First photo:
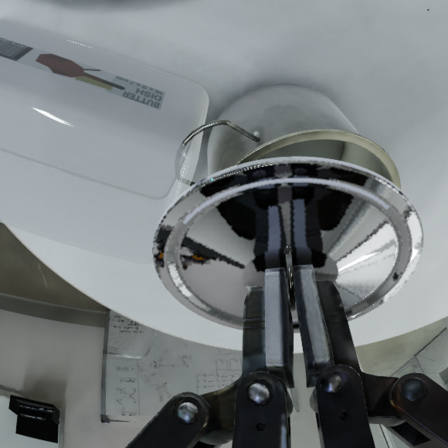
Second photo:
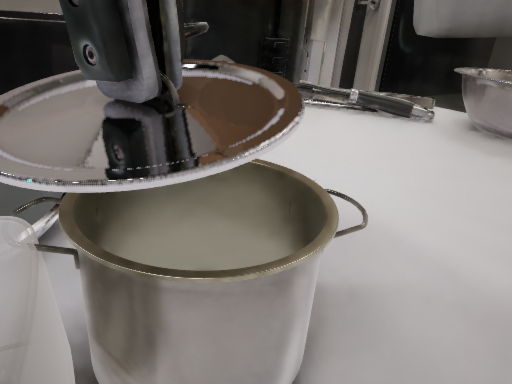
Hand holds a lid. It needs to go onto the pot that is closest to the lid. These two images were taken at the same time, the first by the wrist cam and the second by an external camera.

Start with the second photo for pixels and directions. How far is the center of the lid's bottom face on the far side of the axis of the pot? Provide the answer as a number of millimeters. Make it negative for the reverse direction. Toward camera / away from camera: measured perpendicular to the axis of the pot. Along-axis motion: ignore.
-3.2
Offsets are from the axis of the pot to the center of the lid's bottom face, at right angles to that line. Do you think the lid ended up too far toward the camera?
Yes
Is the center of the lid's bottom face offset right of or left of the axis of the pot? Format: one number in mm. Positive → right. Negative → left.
-19.7
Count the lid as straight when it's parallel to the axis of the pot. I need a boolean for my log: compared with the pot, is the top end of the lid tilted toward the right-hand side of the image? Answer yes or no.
no
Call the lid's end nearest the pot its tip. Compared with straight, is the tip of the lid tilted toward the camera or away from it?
The tip is tilted 7° away from the camera.
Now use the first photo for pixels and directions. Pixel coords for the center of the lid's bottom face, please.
(289, 269)
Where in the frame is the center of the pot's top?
(308, 223)
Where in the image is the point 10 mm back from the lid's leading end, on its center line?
(291, 291)
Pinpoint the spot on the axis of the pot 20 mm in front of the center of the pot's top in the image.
(320, 255)
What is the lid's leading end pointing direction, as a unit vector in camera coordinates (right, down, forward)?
[-0.06, -0.59, 0.81]
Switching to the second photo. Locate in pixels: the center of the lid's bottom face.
(146, 109)
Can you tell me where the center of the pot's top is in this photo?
(205, 196)
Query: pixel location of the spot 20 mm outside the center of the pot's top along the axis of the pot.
(206, 144)
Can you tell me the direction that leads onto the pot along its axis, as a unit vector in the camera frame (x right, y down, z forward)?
[-0.08, 0.91, 0.42]
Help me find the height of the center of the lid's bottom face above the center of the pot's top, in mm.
32.5
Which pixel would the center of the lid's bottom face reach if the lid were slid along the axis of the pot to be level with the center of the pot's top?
(149, 200)
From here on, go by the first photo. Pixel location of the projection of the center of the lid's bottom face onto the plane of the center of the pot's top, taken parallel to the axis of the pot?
(273, 211)
